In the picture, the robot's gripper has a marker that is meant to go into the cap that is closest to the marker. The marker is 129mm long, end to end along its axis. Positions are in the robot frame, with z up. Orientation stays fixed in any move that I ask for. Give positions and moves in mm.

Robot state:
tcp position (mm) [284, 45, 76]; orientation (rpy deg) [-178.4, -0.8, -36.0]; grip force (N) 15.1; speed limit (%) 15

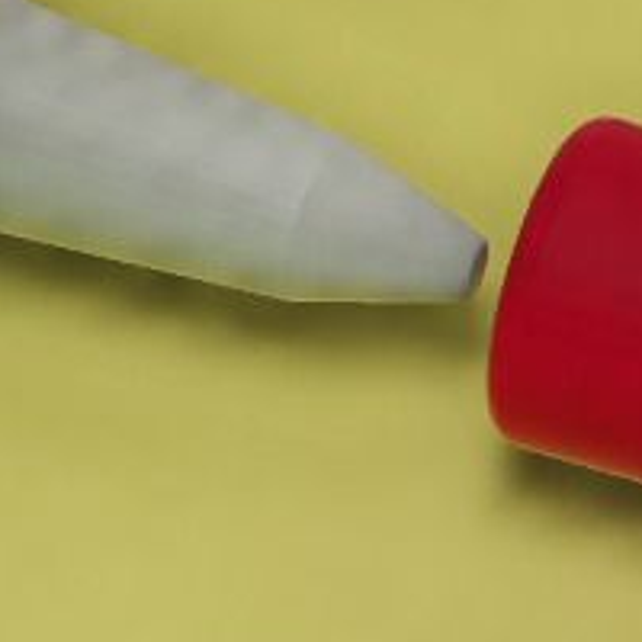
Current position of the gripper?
[284, 45, 76]
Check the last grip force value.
15.1 N
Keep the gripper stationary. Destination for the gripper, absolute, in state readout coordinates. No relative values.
[284, 45, 76]
